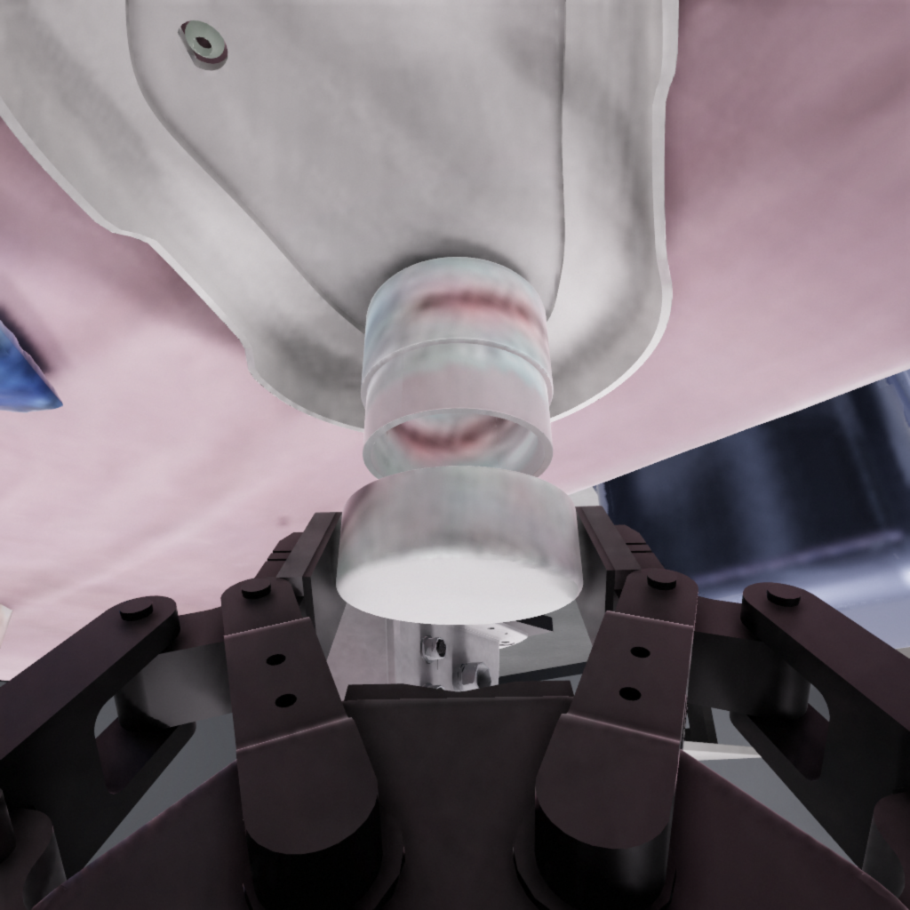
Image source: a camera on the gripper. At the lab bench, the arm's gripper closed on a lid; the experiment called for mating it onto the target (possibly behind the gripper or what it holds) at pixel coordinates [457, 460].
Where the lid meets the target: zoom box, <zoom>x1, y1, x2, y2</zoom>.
<zoom>320, 310, 650, 640</zoom>
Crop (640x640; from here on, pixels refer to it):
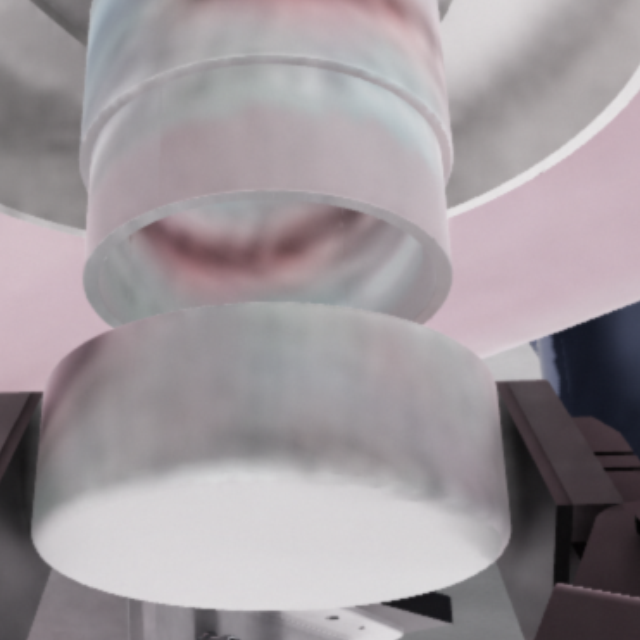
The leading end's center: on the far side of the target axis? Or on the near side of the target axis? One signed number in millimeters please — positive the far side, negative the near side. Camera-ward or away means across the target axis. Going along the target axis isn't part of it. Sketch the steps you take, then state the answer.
Leading end at (269, 404), target at (267, 291)
Gap along the axis ≈ 12.0 mm
Pushed straight on, it lands at (268, 318)
Its miss has a component of 26.8 px to the far side
Scale that way ≈ 3.63 px/mm
Offset = 26.8 / 3.63 = 7.4 mm
Answer: 7.4
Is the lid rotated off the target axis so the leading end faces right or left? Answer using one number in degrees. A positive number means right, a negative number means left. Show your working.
Leading end at (269, 404)
10 mm back along its center line: (270, 481)
If it were straight, that would be at (271, 481)
The difference has a component of 0.6 px left
At about 8.31 px/mm, that's 0.6 / 8.31 = 0.1 mm
Its rear end leans asin(0.1 / 10) = 1° that way, so its leading end points right
Answer: 1
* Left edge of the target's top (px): (81, 294)
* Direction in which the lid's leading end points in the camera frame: [0.00, -0.88, 0.48]
